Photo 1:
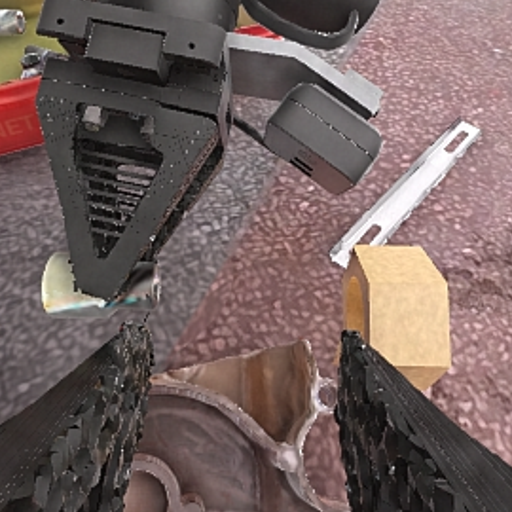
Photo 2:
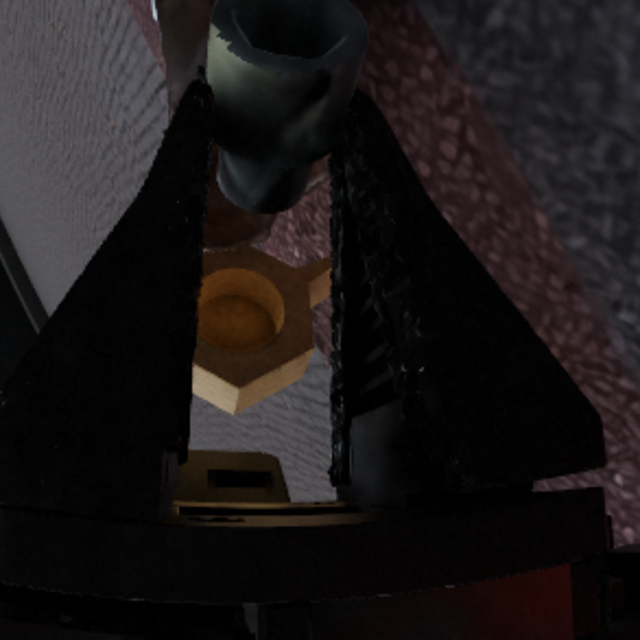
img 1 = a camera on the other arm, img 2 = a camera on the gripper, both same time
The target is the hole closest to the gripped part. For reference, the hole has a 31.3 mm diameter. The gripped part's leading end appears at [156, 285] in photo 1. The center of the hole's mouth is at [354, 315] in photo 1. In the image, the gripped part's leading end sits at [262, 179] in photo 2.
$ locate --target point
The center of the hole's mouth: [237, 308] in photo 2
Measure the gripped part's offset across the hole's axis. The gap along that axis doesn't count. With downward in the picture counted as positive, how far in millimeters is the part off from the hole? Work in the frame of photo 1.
-9.6 mm
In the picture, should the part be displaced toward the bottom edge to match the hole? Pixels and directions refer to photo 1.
Yes
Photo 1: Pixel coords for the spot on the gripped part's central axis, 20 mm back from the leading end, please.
[108, 284]
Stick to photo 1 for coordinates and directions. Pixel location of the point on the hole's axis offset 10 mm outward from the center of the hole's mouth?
[329, 314]
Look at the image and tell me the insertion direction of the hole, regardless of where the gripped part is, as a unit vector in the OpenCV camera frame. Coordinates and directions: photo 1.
[1.00, 0.02, -0.03]
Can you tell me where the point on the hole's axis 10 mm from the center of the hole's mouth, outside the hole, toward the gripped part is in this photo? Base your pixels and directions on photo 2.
[239, 295]
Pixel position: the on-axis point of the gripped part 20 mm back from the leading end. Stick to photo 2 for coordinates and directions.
[273, 113]
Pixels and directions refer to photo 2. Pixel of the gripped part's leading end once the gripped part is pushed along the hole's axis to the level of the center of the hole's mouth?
[234, 335]
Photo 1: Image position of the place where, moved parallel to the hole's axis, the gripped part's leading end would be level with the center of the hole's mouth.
[354, 291]
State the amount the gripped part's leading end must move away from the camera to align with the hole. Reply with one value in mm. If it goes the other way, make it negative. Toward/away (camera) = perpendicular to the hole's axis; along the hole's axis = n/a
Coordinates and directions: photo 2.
9.8
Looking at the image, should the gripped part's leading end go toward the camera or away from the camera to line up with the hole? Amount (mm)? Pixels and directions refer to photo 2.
9.8 mm away
